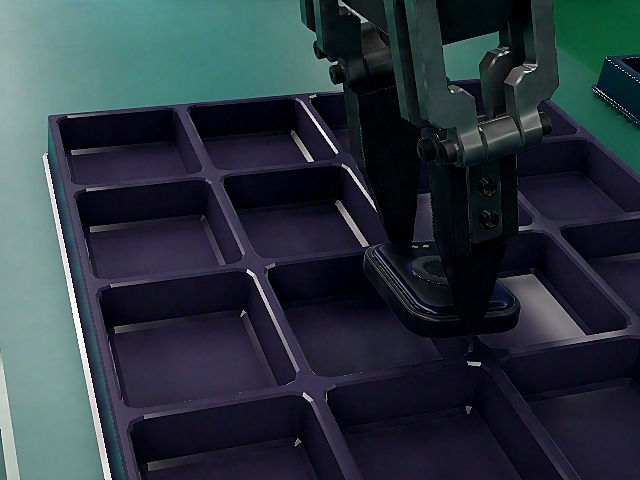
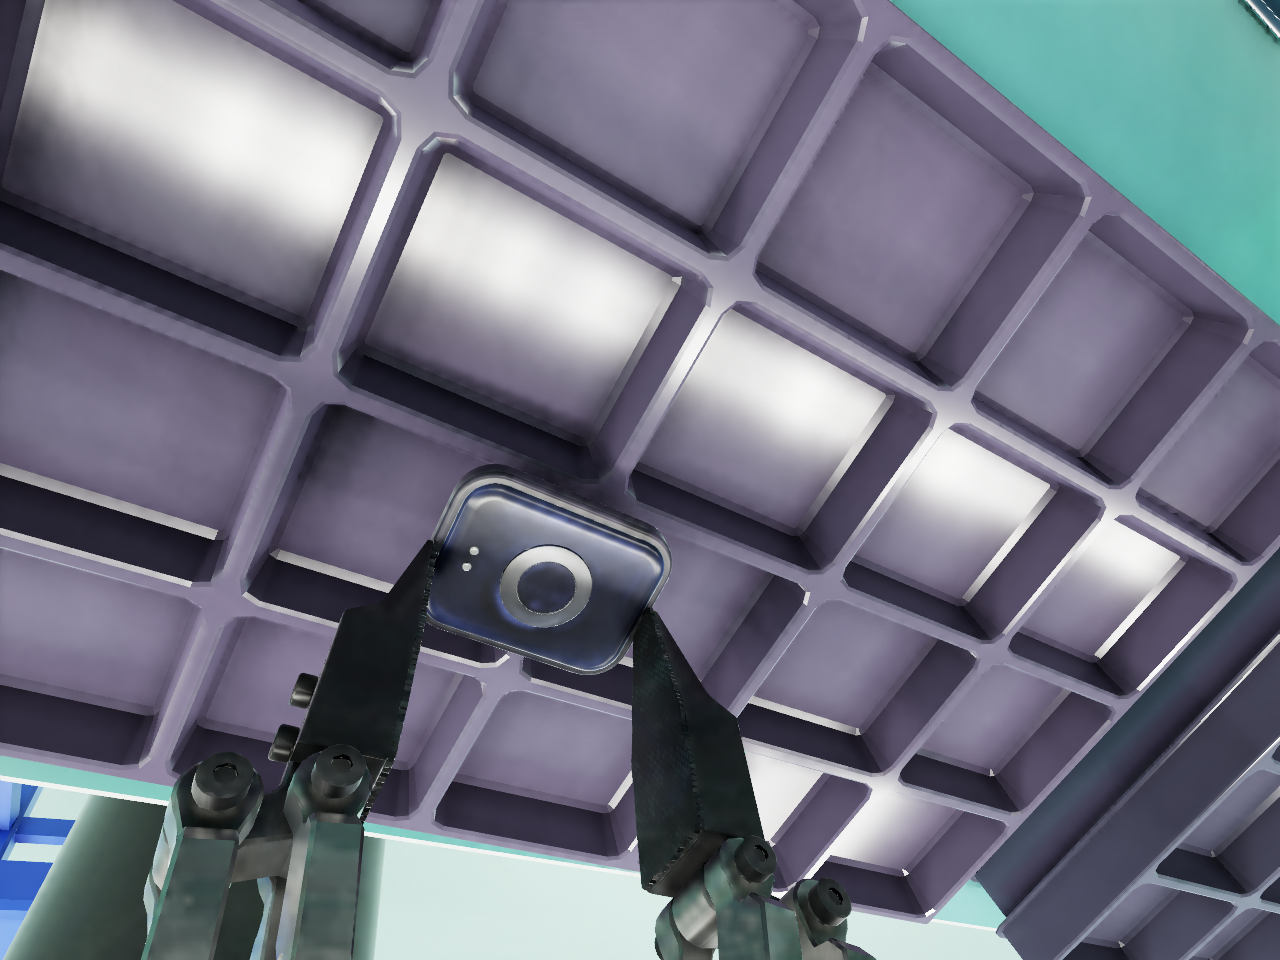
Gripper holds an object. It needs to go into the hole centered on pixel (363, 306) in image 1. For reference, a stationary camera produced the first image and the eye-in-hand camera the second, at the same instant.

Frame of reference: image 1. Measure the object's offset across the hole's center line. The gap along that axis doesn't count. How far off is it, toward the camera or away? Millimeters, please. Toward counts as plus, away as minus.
+14.8 mm

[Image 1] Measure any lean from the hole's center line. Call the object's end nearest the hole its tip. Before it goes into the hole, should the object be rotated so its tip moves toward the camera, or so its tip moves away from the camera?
It should be rotated so its tip moves away from the camera.

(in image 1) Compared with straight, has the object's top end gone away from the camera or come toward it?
Away

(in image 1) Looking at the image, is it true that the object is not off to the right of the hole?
No

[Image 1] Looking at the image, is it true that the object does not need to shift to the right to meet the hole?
Yes

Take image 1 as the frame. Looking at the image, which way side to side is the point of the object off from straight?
Left

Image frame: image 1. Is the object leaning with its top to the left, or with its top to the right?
Top to the right
